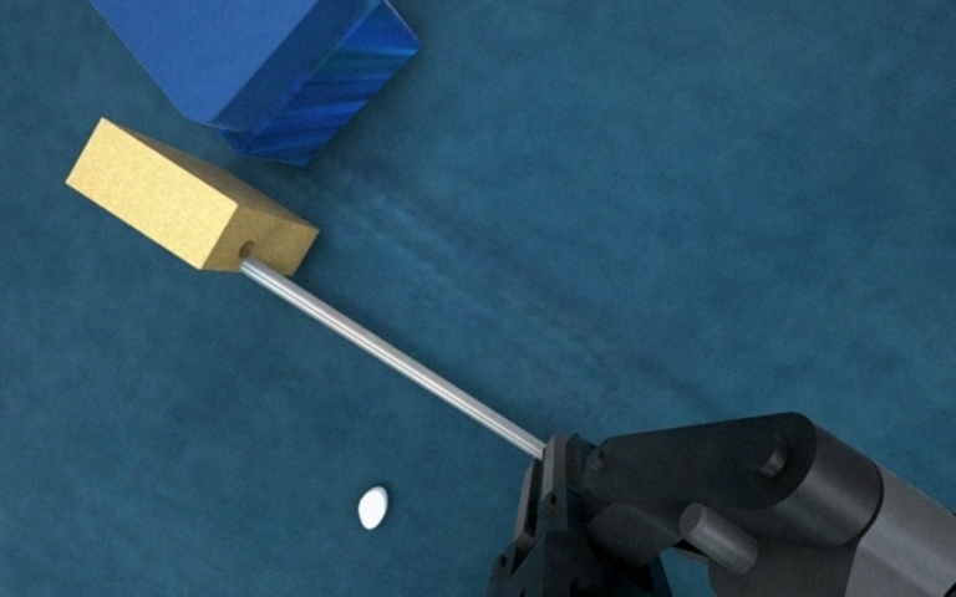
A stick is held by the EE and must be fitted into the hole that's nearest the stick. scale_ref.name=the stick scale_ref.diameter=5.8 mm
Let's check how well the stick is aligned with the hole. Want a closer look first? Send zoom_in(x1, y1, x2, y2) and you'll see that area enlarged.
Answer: zoom_in(200, 210, 330, 340)
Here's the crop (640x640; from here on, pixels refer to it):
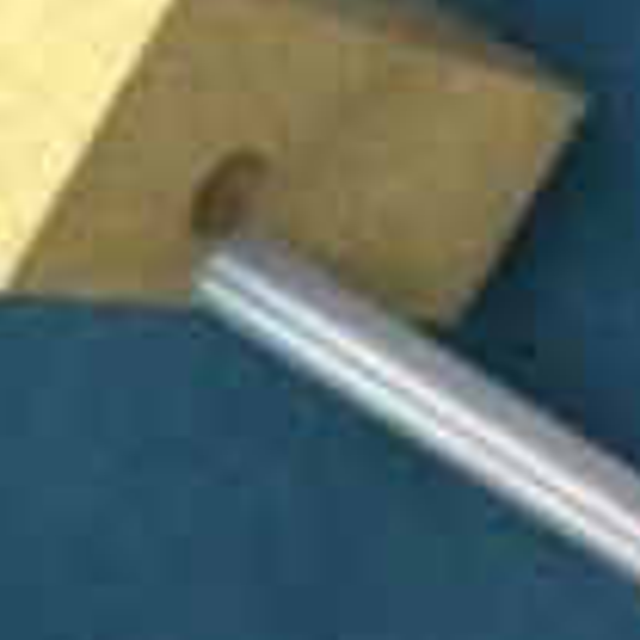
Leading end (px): (217, 259)
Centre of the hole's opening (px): (227, 191)
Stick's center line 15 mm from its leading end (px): (413, 384)
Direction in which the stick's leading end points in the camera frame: [-0.84, -0.54, 0.00]
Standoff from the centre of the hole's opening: 0.20 cm
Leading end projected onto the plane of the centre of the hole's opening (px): (193, 243)

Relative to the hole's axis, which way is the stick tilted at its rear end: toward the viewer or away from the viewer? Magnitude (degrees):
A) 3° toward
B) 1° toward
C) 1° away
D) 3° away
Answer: D

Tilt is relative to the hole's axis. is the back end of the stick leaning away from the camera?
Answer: yes

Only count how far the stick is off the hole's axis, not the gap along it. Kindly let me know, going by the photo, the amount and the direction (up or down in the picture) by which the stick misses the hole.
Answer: Down, 4.0 mm

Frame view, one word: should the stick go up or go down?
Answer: up
